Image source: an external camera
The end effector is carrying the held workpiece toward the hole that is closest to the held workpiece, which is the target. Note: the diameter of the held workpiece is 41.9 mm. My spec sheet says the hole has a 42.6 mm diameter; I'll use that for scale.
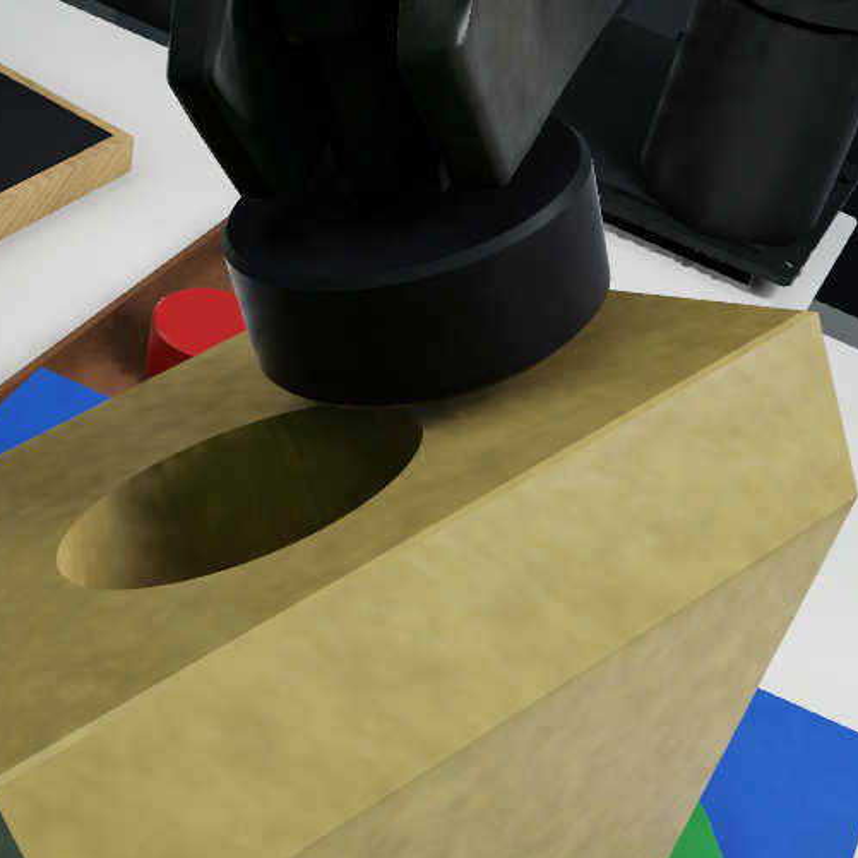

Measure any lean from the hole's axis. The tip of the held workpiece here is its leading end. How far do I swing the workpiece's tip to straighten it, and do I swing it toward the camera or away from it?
12°, toward the camera

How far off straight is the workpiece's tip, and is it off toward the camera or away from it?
12°, away from the camera

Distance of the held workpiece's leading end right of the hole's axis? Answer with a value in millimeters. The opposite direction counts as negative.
27.3

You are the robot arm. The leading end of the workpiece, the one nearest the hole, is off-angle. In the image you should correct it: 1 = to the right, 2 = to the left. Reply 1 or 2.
1

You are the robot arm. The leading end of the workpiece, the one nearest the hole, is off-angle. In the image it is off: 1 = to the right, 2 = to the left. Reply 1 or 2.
2

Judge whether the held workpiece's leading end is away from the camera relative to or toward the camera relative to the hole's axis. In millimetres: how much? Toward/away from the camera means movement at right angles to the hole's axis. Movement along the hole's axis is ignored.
16.3 mm away

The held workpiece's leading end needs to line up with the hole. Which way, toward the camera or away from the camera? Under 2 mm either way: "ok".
Toward

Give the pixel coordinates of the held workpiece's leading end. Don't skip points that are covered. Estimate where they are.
(431, 312)

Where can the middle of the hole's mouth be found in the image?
(237, 489)

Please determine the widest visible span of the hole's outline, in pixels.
390

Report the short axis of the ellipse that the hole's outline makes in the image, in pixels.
129

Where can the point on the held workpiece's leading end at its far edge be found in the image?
(397, 240)

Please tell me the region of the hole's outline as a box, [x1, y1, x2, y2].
[57, 402, 421, 589]

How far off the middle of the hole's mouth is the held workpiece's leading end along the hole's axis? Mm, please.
6.4 mm

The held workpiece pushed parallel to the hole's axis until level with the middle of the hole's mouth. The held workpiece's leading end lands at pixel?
(447, 363)
